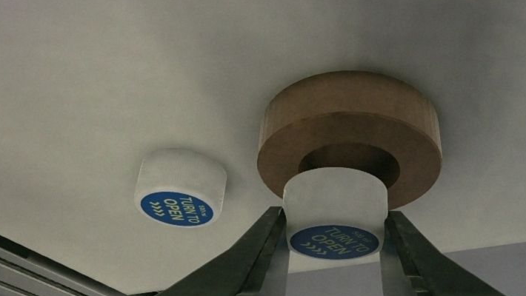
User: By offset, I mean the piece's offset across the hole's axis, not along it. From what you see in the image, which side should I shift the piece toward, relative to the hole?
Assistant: The right
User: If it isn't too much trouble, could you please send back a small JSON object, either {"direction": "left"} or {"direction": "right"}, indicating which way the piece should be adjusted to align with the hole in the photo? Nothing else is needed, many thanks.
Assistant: {"direction": "right"}
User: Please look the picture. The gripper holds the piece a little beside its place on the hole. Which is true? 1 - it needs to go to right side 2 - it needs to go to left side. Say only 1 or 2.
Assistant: 1
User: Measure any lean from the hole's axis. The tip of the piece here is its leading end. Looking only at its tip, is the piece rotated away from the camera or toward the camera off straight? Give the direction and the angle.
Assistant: Toward the camera, 3°
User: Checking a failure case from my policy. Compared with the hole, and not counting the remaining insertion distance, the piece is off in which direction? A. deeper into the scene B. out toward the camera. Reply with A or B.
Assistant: B
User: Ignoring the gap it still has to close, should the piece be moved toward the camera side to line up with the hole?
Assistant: No
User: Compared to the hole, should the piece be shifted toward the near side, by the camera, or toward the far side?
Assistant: Toward the far side, 2 mm.
